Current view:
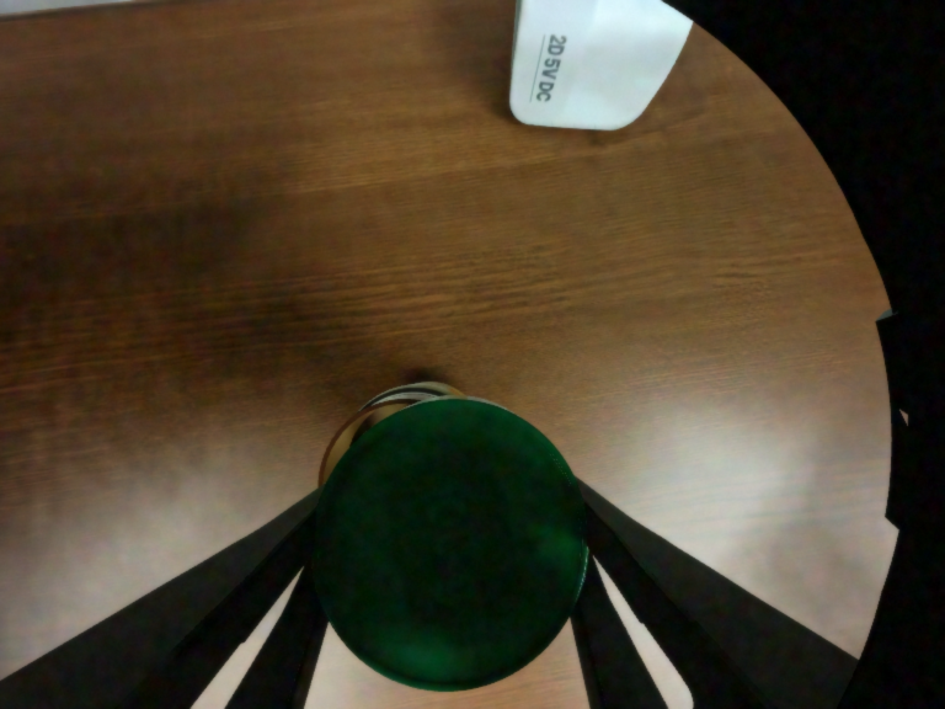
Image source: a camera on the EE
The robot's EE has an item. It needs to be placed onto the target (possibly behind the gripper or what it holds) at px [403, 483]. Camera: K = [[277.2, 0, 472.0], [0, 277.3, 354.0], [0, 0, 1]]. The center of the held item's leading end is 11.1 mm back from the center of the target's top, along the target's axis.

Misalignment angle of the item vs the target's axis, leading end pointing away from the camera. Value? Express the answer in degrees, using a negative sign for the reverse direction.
+1.7

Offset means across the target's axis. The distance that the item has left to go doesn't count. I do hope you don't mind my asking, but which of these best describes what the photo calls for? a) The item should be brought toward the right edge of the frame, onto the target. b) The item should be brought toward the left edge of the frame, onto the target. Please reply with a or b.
b

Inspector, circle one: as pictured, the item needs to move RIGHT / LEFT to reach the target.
Left
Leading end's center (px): (454, 502)
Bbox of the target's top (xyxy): [318, 398, 487, 571]
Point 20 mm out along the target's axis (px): (387, 513)
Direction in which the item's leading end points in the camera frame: [-0.04, 0.08, 1.00]
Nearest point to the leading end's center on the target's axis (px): (395, 498)
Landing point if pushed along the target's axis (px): (455, 487)
